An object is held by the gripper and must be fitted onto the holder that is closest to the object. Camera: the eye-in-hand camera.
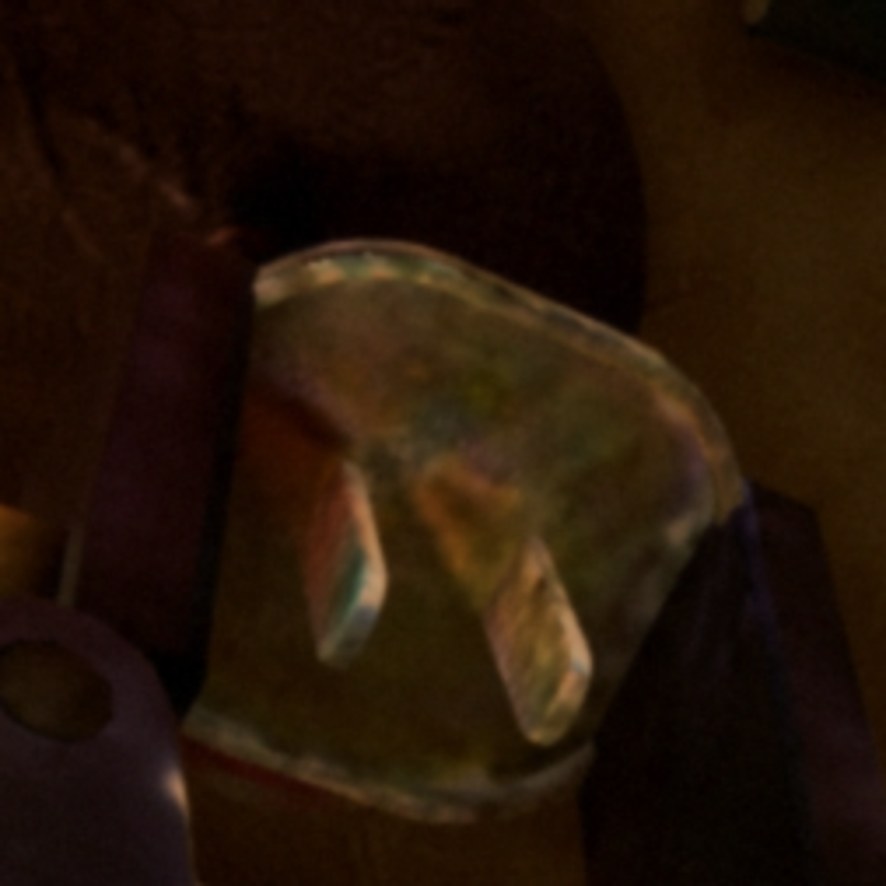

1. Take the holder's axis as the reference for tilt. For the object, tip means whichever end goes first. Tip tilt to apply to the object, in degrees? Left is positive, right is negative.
+2°

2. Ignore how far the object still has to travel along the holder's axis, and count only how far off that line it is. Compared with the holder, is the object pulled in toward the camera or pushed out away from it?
Pulled in

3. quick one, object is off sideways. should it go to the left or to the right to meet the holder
to the left

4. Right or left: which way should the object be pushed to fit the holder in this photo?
It should be pushed to the left.

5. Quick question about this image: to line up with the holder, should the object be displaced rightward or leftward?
It should be displaced leftward.
